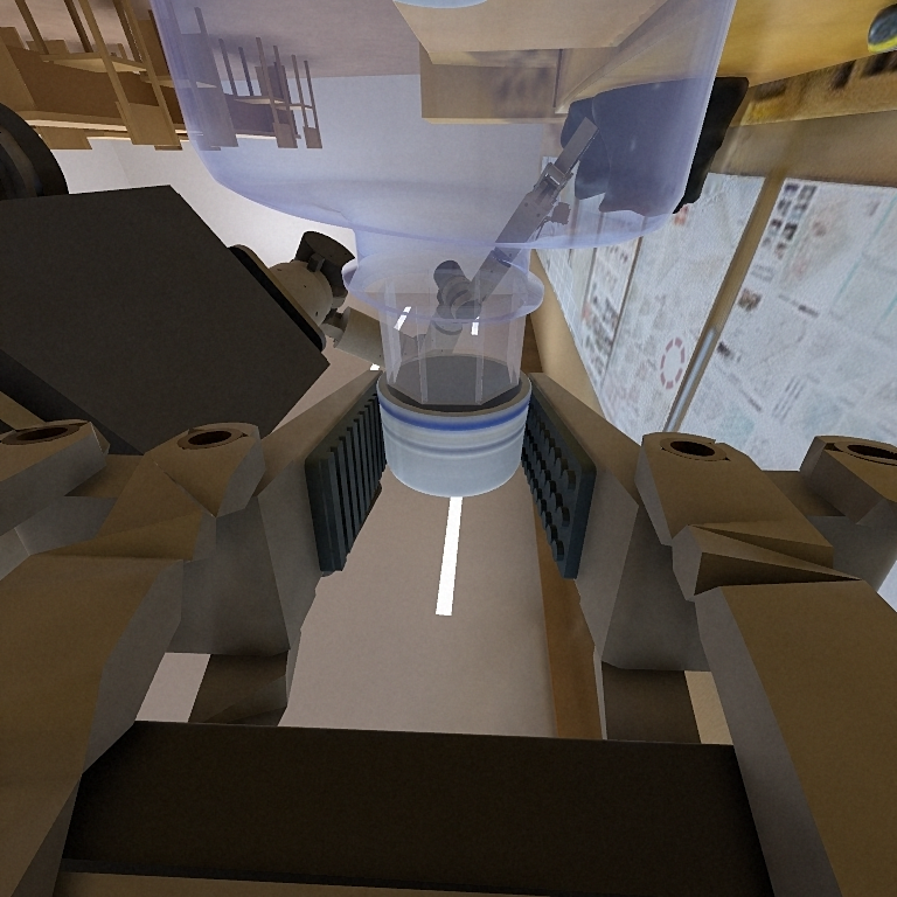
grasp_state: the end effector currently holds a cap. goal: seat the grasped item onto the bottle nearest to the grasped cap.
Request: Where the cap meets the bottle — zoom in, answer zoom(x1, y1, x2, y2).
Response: zoom(370, 270, 580, 480)
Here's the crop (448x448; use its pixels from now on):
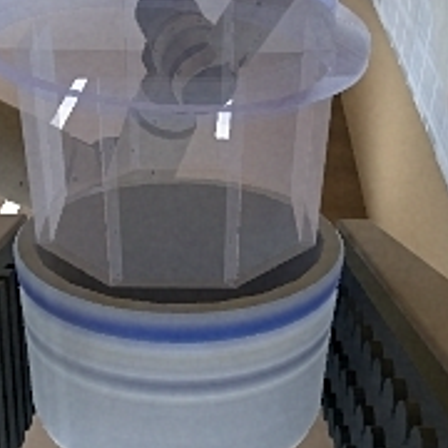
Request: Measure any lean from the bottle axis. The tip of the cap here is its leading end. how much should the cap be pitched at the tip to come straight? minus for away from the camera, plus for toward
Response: +4°
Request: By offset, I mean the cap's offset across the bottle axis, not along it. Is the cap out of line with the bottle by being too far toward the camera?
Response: No
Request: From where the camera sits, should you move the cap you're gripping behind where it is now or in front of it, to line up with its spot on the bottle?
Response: In front
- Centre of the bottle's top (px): (178, 218)
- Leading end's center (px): (178, 234)
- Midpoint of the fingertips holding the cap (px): (179, 299)
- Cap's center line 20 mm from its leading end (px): (176, 392)
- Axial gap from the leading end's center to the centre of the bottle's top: 0.26 cm
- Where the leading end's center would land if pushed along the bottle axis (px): (178, 211)
